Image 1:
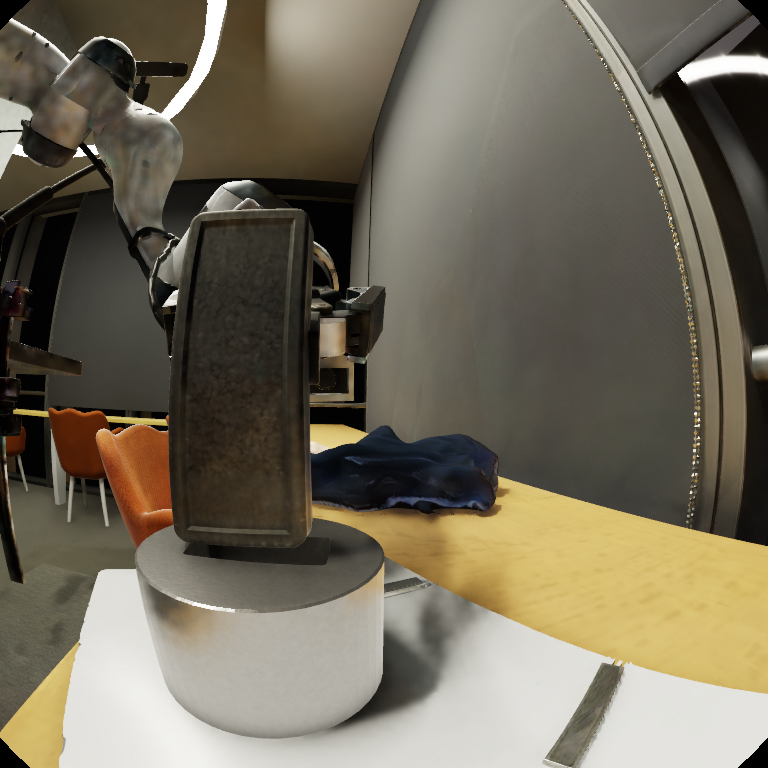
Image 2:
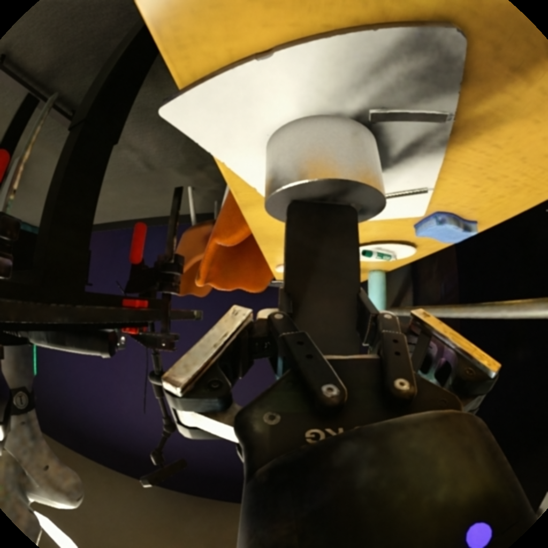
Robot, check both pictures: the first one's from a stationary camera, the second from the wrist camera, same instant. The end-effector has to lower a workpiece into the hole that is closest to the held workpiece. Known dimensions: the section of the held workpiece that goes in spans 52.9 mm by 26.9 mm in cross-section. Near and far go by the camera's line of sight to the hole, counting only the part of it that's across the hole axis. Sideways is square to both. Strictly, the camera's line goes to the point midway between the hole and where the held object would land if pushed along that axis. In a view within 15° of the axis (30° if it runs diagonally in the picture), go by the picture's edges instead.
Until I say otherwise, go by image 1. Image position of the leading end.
(246, 538)
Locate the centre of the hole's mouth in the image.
(258, 547)
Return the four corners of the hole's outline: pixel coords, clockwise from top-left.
(178, 553), (204, 529), (330, 537), (329, 565)
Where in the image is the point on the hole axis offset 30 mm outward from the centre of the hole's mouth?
(255, 471)
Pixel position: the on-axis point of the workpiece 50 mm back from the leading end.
(241, 410)
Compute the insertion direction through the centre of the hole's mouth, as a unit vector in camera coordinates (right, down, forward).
[-0.01, 1.00, -0.08]
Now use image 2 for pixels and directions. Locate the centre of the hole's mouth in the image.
(325, 209)
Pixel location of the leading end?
(319, 209)
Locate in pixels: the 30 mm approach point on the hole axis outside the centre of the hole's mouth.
(327, 246)
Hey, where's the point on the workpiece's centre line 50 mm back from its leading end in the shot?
(320, 274)
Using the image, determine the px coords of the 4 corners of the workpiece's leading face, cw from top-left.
(290, 200), (354, 204), (344, 218), (288, 214)
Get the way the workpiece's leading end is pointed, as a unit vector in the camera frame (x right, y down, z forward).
[0.04, -0.98, 0.17]
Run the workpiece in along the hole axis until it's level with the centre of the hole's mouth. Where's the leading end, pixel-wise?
(319, 207)
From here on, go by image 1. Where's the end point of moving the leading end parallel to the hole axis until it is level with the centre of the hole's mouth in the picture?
(246, 543)
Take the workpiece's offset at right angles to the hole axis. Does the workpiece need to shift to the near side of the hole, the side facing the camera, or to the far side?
near
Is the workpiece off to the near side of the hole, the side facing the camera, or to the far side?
far
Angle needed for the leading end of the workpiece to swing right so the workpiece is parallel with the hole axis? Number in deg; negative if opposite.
-1
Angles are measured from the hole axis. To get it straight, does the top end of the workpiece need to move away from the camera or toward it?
Toward
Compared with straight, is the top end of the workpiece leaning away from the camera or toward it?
Away
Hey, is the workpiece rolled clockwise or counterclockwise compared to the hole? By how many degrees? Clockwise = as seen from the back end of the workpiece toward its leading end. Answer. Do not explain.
Counterclockwise, 1°
